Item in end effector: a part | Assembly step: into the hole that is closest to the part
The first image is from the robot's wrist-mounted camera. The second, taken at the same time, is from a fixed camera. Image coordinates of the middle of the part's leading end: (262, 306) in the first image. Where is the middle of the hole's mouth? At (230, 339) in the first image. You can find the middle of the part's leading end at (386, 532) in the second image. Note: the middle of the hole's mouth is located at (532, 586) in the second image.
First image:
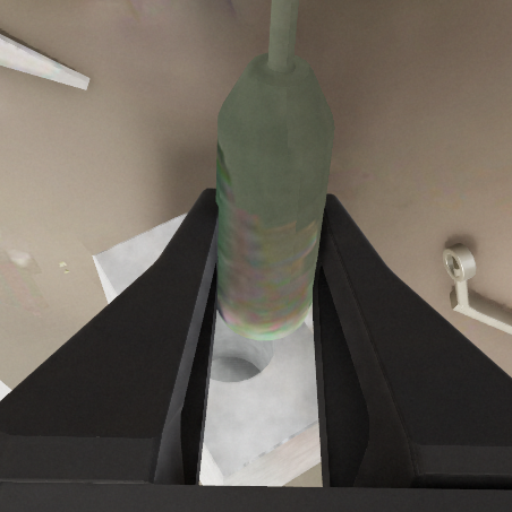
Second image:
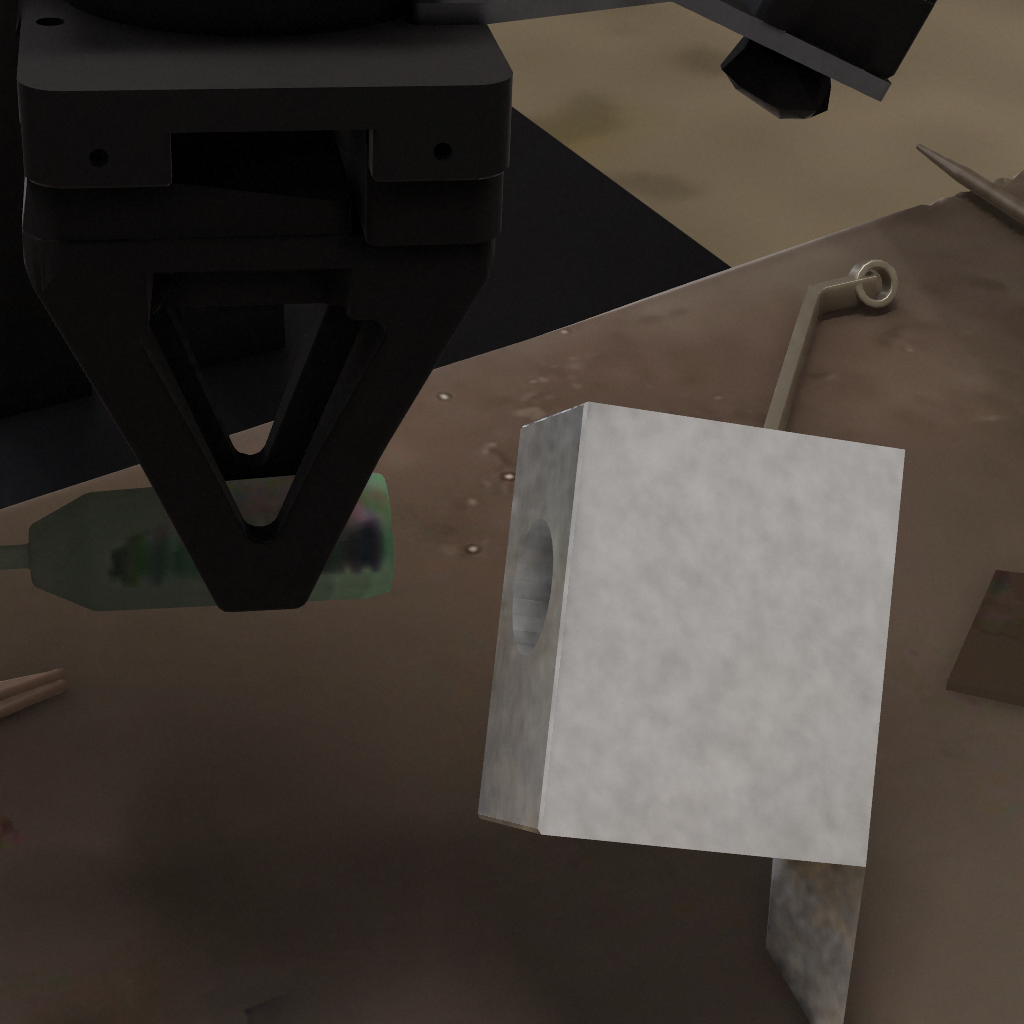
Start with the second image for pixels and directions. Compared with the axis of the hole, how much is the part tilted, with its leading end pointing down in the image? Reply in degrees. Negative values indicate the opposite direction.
-11
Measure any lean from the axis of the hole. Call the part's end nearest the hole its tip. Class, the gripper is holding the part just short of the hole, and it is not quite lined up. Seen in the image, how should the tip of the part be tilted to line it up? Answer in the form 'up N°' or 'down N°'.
down 11°
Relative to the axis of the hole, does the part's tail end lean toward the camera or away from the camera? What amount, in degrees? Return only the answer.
6 degrees away
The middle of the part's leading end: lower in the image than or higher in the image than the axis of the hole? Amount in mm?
5.9 mm higher
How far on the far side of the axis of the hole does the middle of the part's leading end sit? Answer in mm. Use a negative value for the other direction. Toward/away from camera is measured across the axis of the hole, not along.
4.9
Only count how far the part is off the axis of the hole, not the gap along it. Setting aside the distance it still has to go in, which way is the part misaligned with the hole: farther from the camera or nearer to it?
Farther
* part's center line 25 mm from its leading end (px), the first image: (268, 225)
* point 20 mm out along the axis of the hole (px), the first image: (231, 304)
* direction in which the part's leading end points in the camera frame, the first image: [-0.07, 0.65, 0.76]
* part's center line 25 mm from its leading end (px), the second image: (239, 542)
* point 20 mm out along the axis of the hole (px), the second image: (419, 572)
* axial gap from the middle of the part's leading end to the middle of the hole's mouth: 25.4 mm
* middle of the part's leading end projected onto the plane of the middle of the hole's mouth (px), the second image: (529, 551)
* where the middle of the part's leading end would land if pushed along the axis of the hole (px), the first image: (258, 350)
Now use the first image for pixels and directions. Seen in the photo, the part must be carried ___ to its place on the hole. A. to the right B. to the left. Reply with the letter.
B
